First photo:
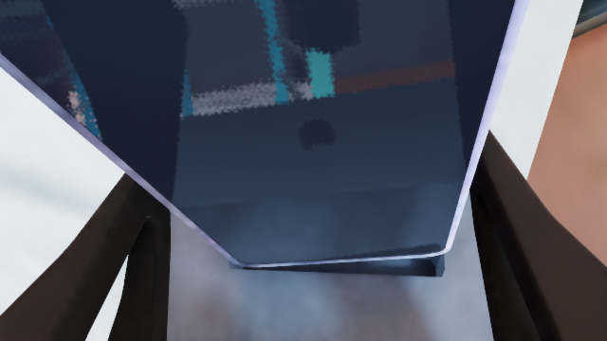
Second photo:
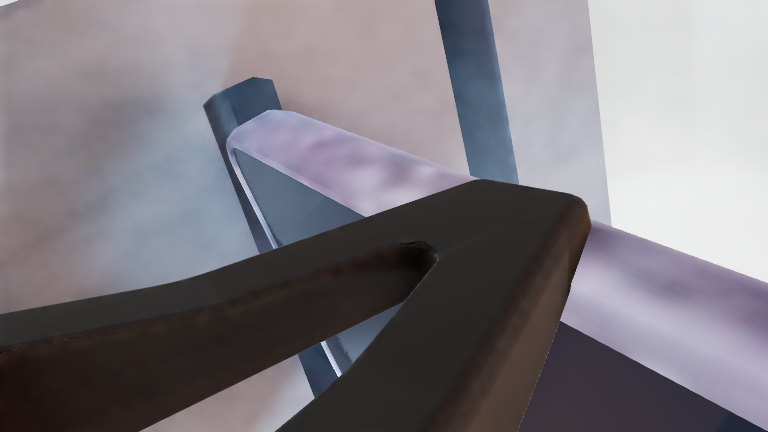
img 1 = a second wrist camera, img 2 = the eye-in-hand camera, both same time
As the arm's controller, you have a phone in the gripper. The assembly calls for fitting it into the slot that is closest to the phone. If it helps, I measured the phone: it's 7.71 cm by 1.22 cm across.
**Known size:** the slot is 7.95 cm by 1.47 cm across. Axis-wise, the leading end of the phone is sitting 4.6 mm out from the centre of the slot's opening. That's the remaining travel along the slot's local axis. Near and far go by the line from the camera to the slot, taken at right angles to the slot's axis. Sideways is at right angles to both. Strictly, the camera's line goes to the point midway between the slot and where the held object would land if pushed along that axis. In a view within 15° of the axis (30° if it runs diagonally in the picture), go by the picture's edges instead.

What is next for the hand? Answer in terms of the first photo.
Tilt the phone's rear end 4° right and 3° away from the camera, pivoting on its leading end. Twist it 5° clockwise, as seen from its rear end. Move the phone 2.5 mm left. Then guide it straight in.
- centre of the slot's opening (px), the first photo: (334, 253)
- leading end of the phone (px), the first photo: (340, 247)
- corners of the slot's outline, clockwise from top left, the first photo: (231, 231), (443, 238), (445, 277), (227, 268)
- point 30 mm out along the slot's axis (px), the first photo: (330, 225)
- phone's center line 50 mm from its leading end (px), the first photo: (323, 203)
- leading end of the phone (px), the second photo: (315, 274)
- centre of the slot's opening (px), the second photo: (297, 259)
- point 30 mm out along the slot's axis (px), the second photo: (379, 313)
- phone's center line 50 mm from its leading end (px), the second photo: (458, 379)
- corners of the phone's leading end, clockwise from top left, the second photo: (222, 149), (274, 119), (390, 373), (350, 403)
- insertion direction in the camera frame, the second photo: [-0.58, -0.28, 0.77]
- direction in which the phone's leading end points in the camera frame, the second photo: [-0.51, -0.26, 0.82]
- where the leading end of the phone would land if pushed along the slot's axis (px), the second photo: (304, 266)
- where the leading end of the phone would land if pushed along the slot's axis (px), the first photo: (341, 251)
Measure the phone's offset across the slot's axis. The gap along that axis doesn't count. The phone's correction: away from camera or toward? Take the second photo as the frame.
Toward the camera.
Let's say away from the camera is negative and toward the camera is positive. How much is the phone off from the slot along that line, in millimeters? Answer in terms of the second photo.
-2.6 mm
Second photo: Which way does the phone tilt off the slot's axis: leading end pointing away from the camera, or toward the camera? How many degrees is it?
away, 5°
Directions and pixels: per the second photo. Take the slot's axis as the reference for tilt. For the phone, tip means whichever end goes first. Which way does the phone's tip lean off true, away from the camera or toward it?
Away
